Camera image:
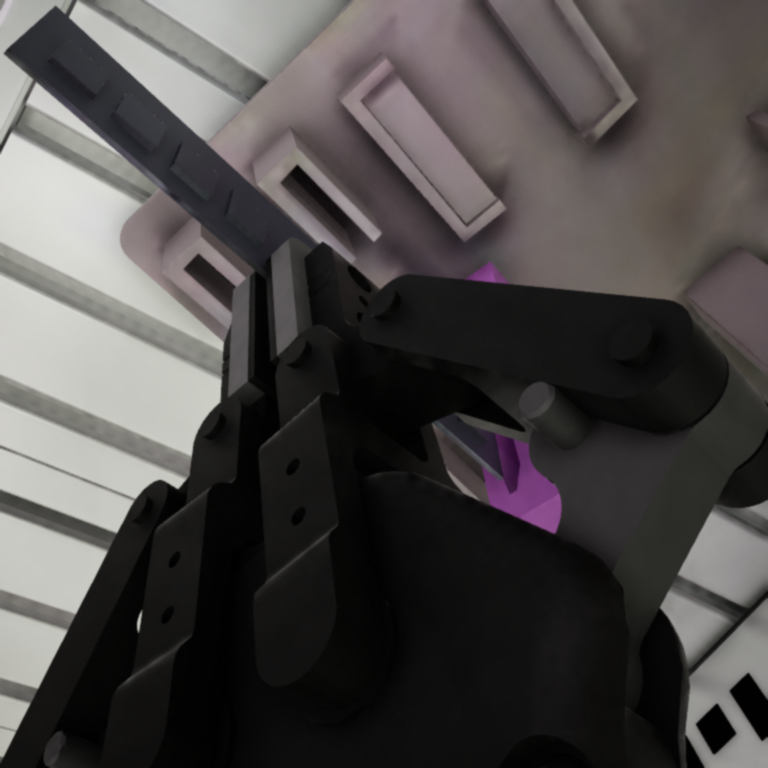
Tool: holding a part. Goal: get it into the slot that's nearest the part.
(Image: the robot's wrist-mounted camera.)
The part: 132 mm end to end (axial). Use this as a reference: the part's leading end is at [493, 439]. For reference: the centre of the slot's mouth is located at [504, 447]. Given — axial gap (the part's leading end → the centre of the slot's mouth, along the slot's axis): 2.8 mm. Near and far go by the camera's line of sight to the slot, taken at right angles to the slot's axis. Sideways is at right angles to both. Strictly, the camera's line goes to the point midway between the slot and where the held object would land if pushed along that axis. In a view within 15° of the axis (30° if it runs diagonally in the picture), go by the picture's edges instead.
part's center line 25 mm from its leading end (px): [426, 379]
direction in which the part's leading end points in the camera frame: [0.68, 0.59, 0.44]
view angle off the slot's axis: 52.9°
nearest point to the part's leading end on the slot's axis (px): [498, 440]
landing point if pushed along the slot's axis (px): [500, 446]

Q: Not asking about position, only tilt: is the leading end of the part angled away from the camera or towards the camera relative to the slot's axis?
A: towards

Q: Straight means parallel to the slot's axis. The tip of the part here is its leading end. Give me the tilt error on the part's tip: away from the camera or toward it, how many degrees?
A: Toward the camera, 2.5°

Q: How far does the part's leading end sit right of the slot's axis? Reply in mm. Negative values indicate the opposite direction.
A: -0.6

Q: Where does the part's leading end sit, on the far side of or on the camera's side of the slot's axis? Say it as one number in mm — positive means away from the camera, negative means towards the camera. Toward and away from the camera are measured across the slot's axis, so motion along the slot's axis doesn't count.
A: 1.5

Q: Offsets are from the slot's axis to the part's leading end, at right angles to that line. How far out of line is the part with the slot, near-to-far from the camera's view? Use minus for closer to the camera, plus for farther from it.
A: +1.5 mm

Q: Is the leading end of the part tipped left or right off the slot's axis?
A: right
